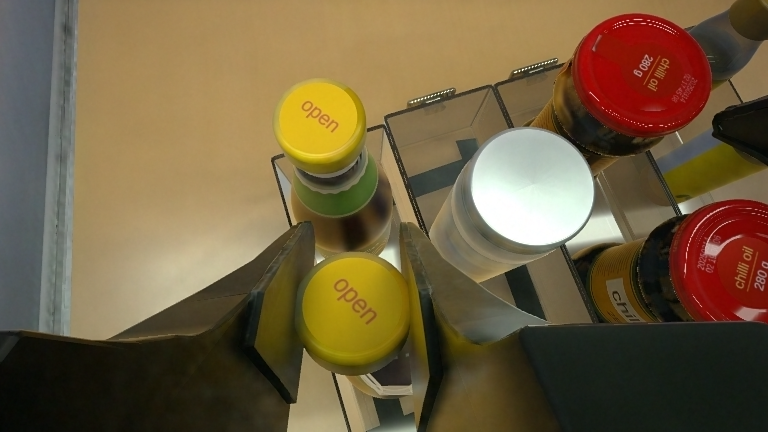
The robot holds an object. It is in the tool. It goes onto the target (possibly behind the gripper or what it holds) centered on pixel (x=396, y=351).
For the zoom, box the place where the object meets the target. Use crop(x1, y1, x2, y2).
crop(240, 140, 510, 410)
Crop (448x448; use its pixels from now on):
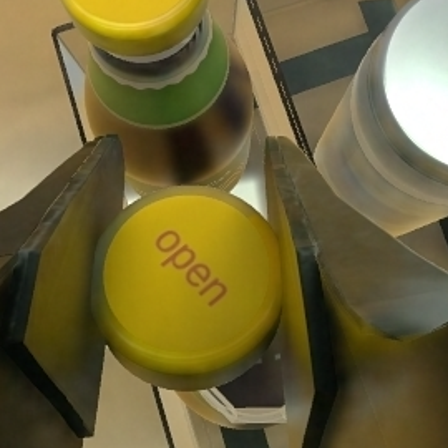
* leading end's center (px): (190, 296)
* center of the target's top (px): (259, 351)
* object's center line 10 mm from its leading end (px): (187, 275)
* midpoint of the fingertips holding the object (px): (190, 132)
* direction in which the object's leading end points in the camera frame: [-0.01, 0.55, 0.84]
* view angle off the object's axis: 20°
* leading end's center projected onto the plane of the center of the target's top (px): (192, 297)

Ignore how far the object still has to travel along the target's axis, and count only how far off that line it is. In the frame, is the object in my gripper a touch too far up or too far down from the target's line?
up

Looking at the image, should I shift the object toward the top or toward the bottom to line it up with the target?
Shift it toward the bottom of the image.

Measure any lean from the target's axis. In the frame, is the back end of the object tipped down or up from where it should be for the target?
up

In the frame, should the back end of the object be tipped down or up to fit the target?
down

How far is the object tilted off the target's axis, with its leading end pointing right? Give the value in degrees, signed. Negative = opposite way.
0
